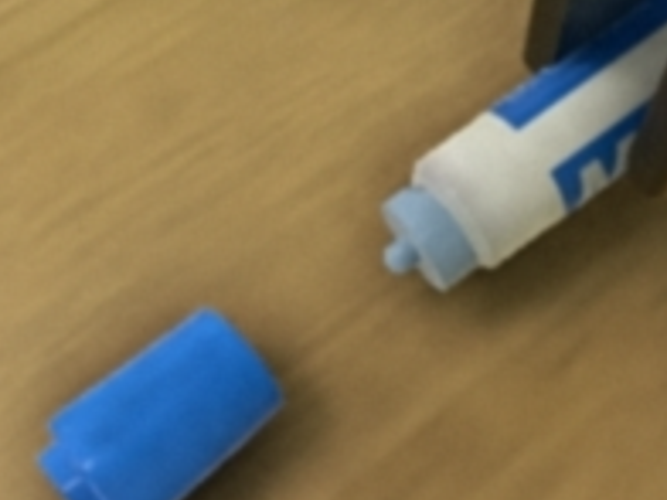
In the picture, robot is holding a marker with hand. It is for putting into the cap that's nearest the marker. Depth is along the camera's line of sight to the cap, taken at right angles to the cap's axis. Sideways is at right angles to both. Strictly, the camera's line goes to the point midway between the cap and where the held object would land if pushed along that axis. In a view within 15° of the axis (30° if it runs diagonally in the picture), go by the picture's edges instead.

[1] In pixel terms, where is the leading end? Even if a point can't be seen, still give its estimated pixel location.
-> [387, 266]
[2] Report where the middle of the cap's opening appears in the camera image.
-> [242, 355]
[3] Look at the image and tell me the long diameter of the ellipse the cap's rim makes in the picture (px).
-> 112 px
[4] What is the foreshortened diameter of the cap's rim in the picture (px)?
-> 20 px
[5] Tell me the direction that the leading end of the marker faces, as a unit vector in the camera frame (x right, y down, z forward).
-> [-0.82, 0.56, -0.14]
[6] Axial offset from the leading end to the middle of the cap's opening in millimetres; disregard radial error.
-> 22 mm
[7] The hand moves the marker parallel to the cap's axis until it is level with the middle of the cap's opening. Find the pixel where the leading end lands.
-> [263, 374]
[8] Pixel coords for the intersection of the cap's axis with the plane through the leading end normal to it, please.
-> [364, 250]
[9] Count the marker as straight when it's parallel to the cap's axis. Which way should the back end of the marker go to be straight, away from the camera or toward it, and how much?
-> Away from the camera, 11.1 degrees.
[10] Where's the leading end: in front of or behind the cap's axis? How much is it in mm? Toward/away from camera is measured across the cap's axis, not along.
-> Hard to tell from this view: probably between 12 mm in front and 1 mm in front. I'd look again from closer, or from another side.
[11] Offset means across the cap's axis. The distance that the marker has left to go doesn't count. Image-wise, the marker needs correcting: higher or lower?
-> Higher
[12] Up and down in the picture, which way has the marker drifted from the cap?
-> Down
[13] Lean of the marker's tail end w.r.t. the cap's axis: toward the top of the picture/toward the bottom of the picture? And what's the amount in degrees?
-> down, 5.0°
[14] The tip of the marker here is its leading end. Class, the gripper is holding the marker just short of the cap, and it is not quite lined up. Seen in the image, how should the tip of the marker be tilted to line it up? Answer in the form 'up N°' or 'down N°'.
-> down 5.0°
